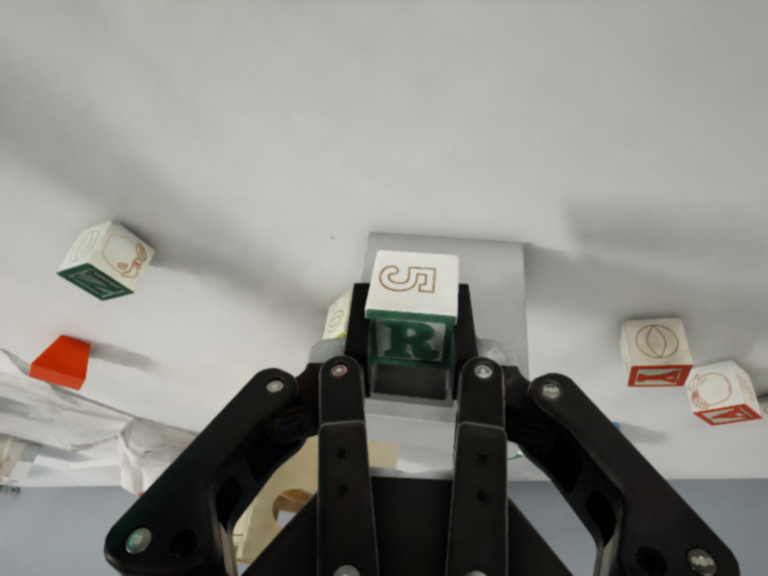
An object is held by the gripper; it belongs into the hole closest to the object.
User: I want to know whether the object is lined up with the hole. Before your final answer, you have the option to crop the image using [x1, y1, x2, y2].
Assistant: [320, 250, 530, 460]
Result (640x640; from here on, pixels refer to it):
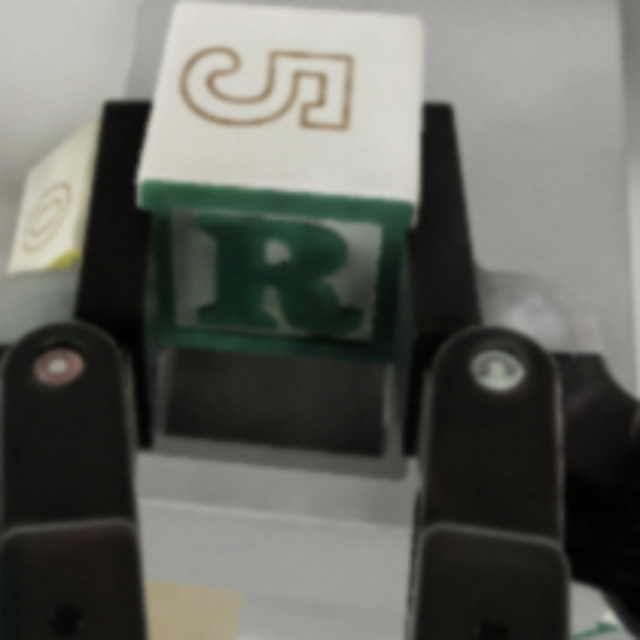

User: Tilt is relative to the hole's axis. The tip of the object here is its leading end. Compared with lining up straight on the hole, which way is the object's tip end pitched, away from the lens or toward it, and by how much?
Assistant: Toward the lens, 11.5°

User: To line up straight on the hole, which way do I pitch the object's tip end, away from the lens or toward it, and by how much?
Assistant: Away from the lens, 11.5°

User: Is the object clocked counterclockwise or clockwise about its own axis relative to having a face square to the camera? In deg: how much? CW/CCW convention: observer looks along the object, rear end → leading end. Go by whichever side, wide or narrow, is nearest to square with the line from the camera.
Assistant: clockwise, 4.0 deg

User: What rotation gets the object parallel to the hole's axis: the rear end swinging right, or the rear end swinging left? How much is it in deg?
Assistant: 0.0 deg

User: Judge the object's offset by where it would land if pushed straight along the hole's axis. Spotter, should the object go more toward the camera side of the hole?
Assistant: Yes

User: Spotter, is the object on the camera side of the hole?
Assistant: No

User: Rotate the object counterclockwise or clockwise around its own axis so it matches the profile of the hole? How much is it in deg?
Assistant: counterclockwise, 0.2 deg

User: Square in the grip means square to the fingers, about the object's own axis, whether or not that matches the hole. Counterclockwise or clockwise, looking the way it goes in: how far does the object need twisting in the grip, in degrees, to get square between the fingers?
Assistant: counterclockwise, 5.2 degrees
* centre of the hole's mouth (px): [279, 339]
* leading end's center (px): [282, 261]
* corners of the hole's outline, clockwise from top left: [182, 232], [397, 251], [386, 458], [152, 434]
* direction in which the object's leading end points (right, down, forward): [0.03, 0.71, 0.70]
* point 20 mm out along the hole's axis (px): [281, 273]
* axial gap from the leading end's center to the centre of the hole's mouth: 19.6 mm
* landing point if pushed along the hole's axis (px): [280, 327]
